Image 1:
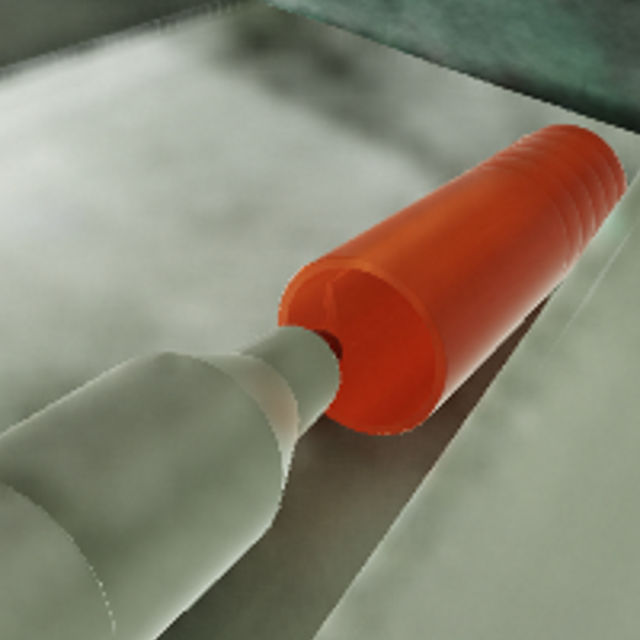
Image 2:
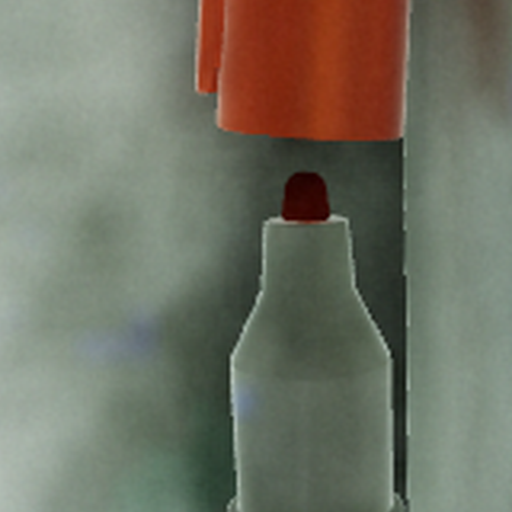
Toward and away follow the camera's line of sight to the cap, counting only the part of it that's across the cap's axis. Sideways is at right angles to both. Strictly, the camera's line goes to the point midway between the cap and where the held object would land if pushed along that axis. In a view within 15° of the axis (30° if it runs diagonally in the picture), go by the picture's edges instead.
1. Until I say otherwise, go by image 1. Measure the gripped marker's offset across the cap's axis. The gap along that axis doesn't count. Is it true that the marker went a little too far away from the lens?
No

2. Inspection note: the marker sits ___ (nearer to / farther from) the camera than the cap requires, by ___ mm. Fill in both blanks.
Nearer to, 1 mm

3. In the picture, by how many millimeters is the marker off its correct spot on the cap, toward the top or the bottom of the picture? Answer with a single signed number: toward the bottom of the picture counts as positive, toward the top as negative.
-2 mm

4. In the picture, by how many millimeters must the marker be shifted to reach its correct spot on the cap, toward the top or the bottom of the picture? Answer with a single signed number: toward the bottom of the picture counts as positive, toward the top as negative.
+2 mm

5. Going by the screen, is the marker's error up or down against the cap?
The error is up on the screen.

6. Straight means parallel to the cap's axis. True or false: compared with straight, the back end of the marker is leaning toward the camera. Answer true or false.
true
